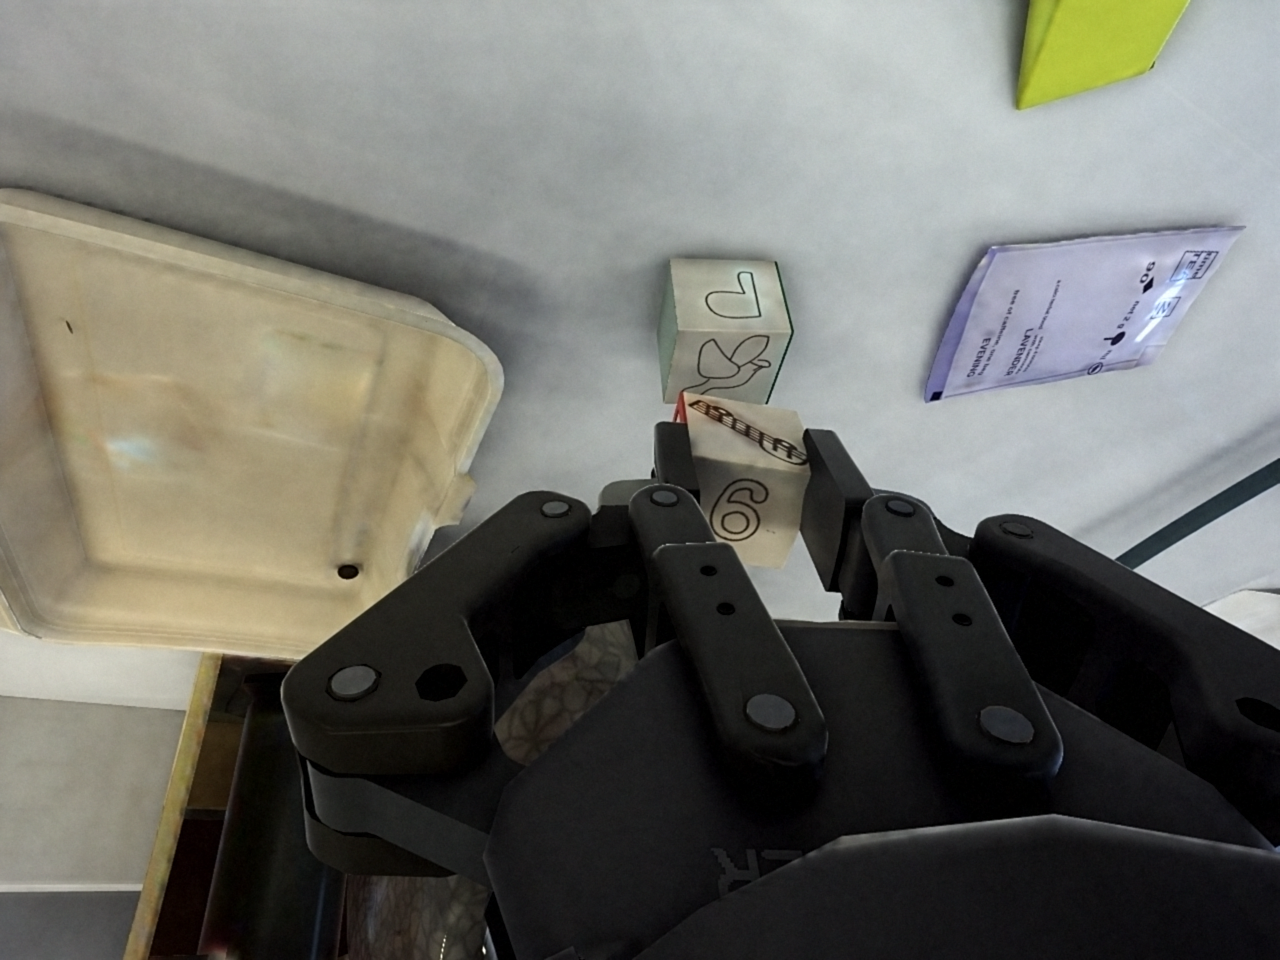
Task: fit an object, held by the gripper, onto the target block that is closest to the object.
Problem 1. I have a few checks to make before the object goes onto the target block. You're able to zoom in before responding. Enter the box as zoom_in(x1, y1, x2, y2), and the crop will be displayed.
zoom_in(550, 300, 880, 630)
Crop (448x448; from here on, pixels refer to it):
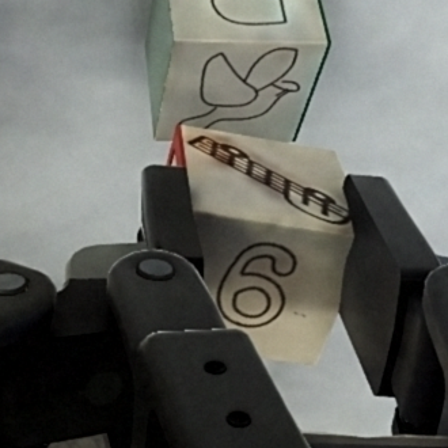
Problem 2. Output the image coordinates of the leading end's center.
[237, 200]
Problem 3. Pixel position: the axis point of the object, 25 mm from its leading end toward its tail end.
[251, 280]
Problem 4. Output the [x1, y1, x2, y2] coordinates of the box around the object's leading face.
[143, 122, 337, 271]
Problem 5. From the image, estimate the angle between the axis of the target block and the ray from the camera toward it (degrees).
48°
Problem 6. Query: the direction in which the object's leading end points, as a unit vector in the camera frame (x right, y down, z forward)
[0.00, -0.58, 0.81]
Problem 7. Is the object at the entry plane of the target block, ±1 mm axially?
No
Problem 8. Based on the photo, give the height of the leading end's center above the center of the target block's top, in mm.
24.5 mm
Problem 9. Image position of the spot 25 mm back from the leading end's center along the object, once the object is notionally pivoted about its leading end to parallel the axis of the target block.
[256, 311]
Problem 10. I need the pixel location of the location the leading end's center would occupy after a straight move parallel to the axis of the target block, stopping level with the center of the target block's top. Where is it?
[221, 106]
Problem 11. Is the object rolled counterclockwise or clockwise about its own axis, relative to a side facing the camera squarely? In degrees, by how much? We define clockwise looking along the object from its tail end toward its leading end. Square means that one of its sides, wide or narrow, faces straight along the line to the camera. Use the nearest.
Clockwise, 23°
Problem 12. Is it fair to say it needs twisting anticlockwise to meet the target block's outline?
Yes
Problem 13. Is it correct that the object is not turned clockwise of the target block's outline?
No
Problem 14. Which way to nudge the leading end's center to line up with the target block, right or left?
Right
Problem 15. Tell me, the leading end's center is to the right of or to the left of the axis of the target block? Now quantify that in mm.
Left, 3.9 mm
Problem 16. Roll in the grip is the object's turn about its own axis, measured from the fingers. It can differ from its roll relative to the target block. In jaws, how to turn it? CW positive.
-7°
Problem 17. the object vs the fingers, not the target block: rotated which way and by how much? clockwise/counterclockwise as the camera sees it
clockwise, 7°
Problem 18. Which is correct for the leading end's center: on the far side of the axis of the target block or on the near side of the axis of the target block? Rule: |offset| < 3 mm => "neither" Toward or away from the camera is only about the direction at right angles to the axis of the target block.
neither
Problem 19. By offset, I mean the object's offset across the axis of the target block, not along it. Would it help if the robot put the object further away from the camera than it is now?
No
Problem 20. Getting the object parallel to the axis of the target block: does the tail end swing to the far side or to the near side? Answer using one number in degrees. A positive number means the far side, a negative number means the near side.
20
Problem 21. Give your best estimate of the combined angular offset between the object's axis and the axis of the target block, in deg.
20°
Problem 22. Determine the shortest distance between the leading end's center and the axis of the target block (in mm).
4.5 mm
